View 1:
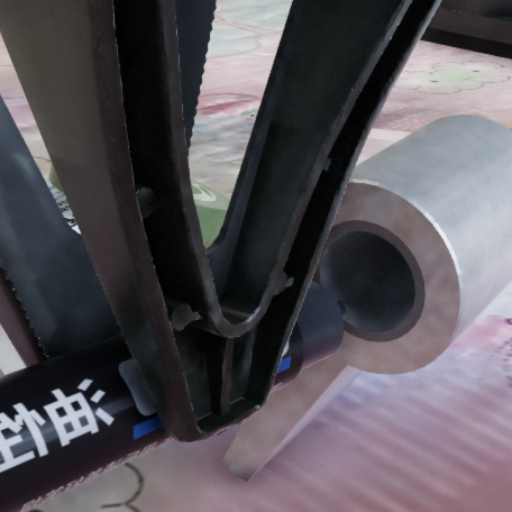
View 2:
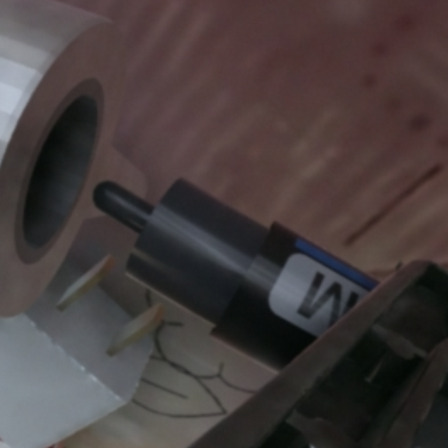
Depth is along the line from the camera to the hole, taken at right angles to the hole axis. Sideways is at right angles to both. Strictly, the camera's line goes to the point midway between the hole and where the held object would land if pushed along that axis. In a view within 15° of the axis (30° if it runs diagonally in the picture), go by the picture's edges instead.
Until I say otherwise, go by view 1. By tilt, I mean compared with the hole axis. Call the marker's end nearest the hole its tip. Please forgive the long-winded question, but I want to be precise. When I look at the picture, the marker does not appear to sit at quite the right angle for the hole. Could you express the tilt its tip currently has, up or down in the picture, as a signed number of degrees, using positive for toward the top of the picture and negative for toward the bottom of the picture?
-10°

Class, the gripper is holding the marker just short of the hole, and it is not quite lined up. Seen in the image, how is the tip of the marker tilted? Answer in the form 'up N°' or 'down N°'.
down 10°

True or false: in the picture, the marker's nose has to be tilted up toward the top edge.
True

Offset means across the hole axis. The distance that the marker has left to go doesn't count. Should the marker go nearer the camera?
Yes

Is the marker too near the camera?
No
